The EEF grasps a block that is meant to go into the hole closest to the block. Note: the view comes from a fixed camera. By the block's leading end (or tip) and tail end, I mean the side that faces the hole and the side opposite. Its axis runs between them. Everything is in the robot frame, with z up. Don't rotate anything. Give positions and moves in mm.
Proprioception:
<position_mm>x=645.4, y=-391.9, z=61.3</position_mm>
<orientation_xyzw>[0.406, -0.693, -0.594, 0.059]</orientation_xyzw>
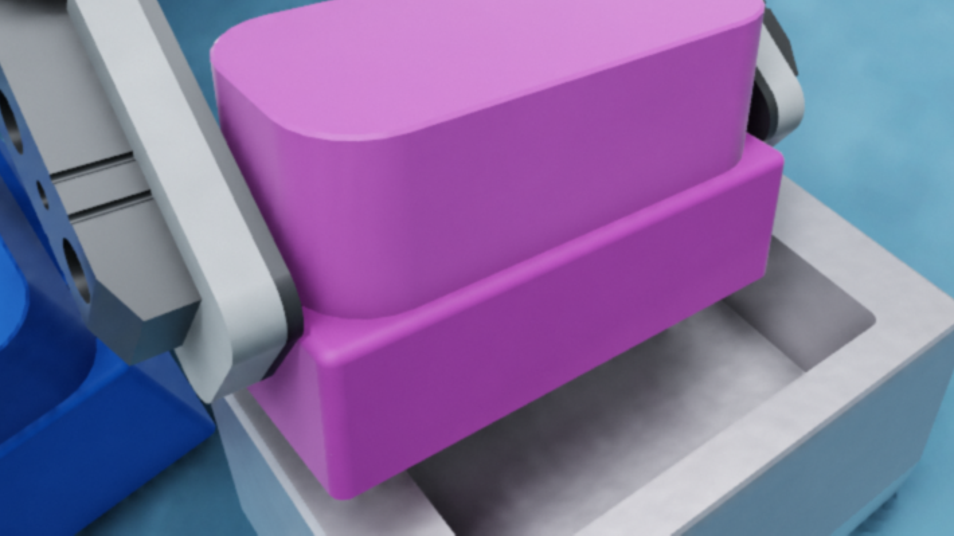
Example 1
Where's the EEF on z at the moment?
61.3

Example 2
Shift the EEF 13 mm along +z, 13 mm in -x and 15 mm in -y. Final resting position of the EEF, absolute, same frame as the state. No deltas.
x=632.4, y=-406.9, z=74.3
